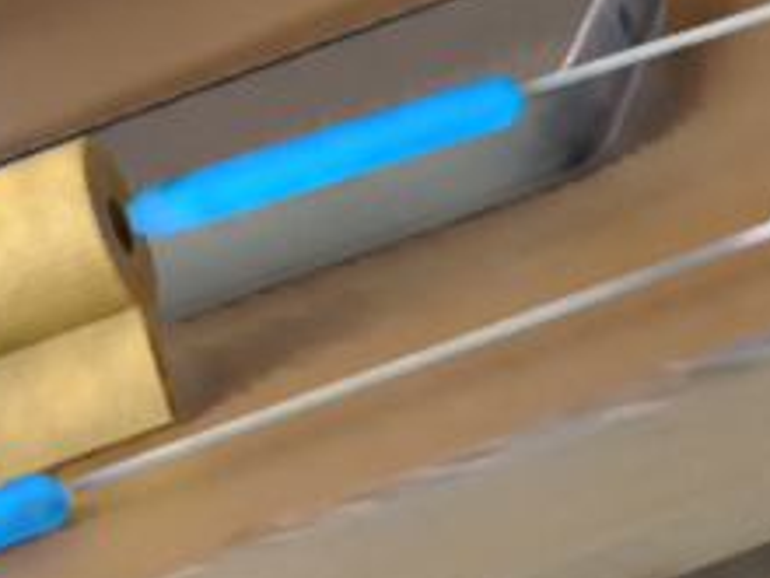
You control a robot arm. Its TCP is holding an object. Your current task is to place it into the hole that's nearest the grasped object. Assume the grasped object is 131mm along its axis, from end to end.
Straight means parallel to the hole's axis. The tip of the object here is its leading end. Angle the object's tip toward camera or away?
away
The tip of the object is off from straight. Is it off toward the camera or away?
toward
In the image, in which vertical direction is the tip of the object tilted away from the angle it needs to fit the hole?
Up
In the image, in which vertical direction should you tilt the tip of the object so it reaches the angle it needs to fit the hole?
Down
